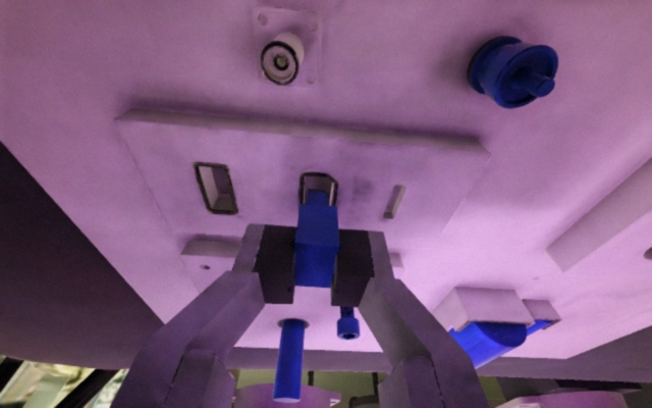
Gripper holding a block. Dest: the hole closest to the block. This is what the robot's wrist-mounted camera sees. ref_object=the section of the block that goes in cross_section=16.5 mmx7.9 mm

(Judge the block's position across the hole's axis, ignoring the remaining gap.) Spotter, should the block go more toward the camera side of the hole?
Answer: Yes
